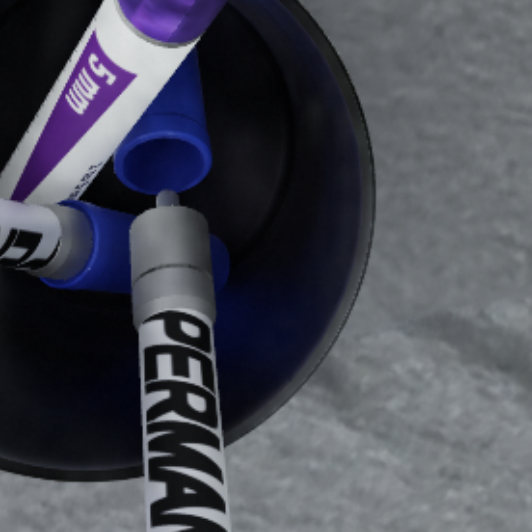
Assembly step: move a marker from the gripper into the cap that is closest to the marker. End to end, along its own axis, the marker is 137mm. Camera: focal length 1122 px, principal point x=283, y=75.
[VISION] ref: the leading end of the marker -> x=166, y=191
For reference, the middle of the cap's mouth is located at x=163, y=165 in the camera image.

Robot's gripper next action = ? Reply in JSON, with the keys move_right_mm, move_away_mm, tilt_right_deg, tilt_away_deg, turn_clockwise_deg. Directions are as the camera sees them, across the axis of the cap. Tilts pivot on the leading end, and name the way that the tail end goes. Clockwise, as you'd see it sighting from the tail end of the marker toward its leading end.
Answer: {"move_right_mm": -0.2, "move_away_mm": -0.1, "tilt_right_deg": 1, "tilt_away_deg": -1, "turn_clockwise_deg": 0}
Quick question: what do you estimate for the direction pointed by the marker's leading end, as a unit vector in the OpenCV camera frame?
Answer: [-0.12, -0.72, 0.69]
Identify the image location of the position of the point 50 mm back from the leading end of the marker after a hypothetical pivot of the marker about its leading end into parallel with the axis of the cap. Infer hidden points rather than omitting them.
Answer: x=188, y=473
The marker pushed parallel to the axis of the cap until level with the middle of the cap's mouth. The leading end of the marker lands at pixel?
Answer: x=164, y=165
